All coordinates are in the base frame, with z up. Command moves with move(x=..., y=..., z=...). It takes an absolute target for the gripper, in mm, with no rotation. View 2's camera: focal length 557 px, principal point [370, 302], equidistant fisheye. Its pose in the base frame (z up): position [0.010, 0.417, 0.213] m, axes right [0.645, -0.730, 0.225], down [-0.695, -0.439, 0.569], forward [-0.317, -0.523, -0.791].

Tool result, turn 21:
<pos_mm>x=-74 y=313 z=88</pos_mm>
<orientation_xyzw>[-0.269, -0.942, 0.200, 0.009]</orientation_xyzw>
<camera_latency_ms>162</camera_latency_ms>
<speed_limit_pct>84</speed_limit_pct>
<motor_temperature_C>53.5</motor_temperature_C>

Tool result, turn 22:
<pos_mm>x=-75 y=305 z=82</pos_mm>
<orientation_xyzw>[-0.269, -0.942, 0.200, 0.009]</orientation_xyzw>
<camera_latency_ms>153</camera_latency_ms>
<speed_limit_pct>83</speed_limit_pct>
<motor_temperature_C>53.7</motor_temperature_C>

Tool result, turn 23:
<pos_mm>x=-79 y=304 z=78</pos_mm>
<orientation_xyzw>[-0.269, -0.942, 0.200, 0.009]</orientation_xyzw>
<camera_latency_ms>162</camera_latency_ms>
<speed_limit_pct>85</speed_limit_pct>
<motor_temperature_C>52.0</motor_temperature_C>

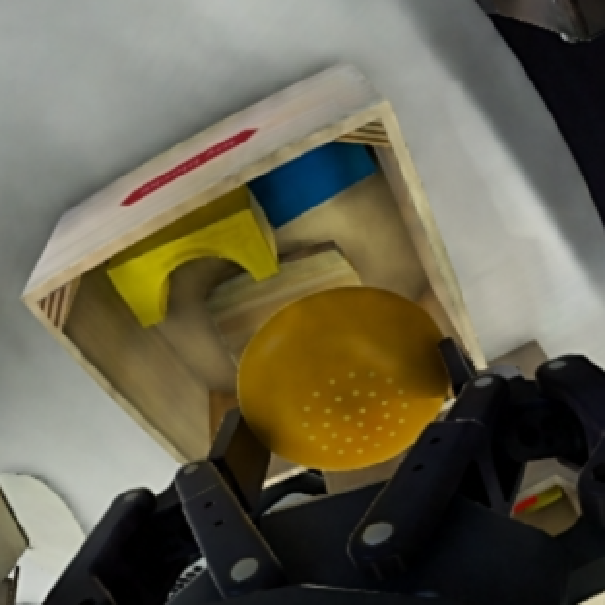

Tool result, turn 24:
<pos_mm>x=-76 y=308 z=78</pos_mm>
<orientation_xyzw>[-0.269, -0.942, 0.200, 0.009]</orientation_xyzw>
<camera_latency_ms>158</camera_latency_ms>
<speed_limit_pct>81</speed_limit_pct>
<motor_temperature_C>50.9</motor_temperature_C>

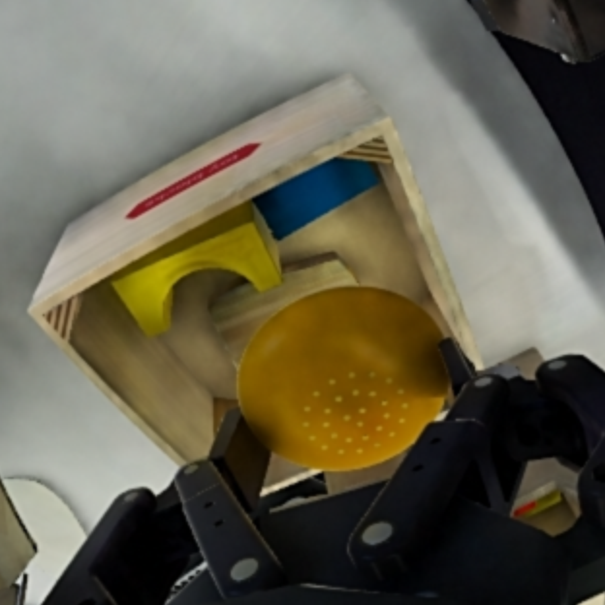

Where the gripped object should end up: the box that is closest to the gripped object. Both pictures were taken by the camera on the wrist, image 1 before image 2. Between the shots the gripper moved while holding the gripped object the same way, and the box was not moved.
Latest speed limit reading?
81%
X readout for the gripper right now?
-76 mm
